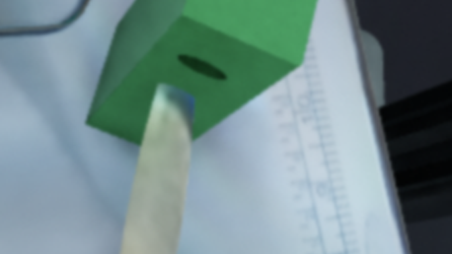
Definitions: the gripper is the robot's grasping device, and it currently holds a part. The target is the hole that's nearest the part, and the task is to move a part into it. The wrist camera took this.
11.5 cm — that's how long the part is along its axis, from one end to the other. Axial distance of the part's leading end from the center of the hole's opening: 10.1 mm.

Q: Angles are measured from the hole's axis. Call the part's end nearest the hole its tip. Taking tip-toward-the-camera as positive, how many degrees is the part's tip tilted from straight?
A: -12 degrees
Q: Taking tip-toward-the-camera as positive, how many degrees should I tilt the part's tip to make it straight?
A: 12 degrees
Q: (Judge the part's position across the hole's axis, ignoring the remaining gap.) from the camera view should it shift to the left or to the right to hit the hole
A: to the right
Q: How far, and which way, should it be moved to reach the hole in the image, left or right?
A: 4.1 mm right
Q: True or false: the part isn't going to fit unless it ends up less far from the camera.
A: False
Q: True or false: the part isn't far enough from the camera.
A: True
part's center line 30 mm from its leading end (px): (156, 207)
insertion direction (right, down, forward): [0.26, -0.91, 0.31]
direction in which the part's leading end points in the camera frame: [0.15, -0.85, 0.50]
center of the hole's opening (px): (202, 67)
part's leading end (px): (176, 93)
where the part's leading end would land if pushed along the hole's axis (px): (187, 55)
